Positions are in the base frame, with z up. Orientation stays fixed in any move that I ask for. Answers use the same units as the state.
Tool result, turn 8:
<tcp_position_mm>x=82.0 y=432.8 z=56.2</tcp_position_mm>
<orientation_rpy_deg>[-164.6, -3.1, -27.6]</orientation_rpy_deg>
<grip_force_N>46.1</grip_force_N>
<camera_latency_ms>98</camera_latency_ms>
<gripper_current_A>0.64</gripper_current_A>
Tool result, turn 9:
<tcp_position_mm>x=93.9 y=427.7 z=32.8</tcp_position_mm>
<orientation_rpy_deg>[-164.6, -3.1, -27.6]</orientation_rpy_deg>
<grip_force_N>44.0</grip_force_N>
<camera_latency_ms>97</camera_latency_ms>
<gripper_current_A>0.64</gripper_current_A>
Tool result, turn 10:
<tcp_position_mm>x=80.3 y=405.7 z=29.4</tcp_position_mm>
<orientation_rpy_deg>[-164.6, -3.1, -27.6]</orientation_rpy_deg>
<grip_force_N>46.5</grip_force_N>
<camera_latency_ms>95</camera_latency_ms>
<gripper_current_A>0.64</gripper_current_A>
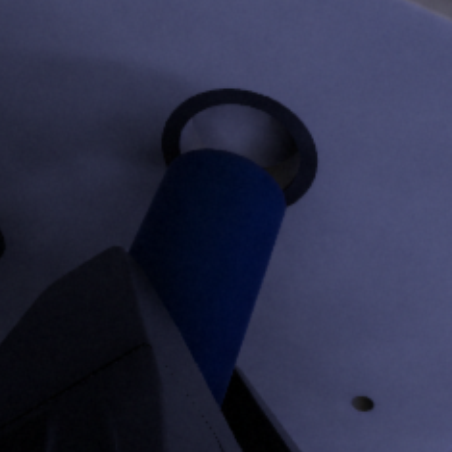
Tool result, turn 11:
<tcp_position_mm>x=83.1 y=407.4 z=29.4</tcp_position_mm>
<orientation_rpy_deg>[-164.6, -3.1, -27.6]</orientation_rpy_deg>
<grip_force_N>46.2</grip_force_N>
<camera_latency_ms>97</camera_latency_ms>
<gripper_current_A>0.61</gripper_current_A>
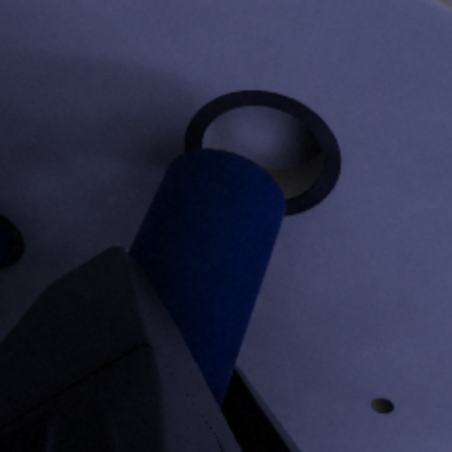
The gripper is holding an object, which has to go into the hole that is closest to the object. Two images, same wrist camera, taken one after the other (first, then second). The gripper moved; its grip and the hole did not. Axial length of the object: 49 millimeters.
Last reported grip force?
46.2 N

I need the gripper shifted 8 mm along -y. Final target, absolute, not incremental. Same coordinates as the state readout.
x=83.1 y=399.4 z=29.4
